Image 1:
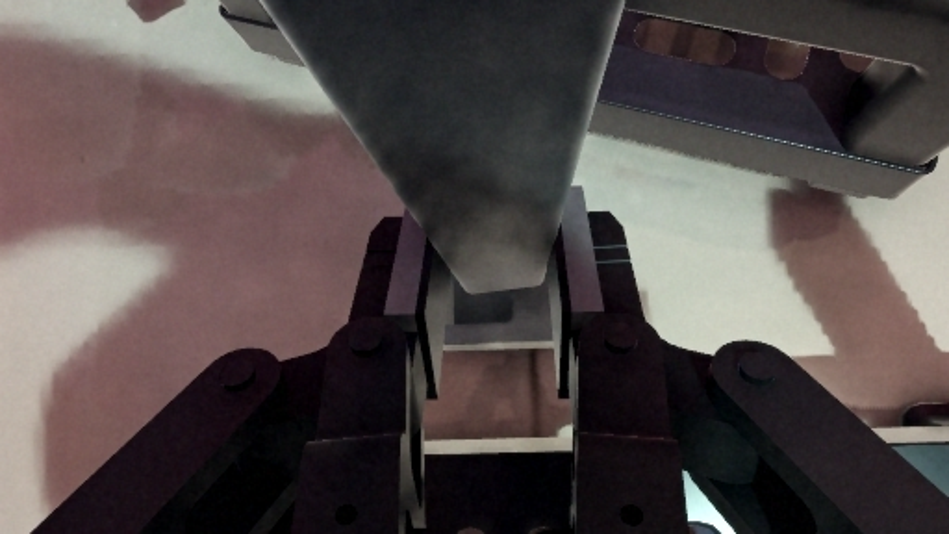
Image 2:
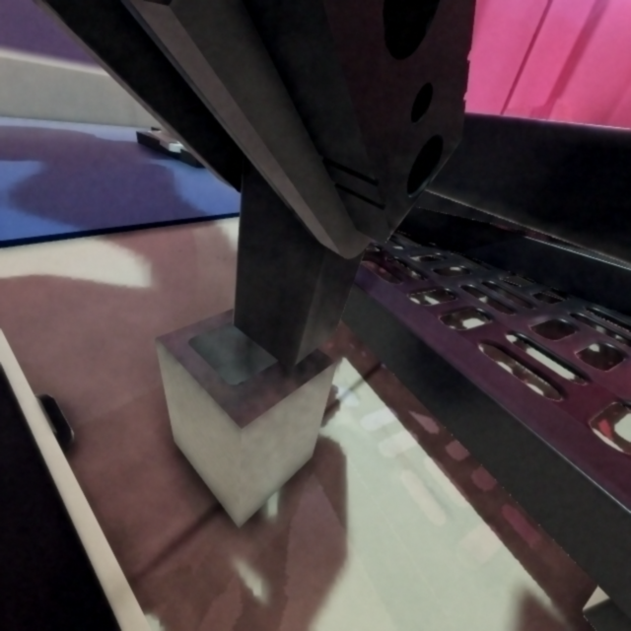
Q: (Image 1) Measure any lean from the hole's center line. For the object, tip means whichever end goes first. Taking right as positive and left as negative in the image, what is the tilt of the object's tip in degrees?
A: -5°
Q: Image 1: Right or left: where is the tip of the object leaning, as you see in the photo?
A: left
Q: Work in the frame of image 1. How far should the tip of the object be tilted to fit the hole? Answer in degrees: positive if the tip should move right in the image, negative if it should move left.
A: +5°
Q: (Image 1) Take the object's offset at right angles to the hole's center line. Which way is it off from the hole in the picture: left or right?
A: Right
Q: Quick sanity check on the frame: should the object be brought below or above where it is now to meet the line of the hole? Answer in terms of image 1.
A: Below
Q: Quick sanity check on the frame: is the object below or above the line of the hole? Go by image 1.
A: Above
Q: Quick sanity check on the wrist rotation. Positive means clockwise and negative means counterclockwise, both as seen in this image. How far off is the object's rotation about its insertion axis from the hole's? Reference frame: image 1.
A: -5°
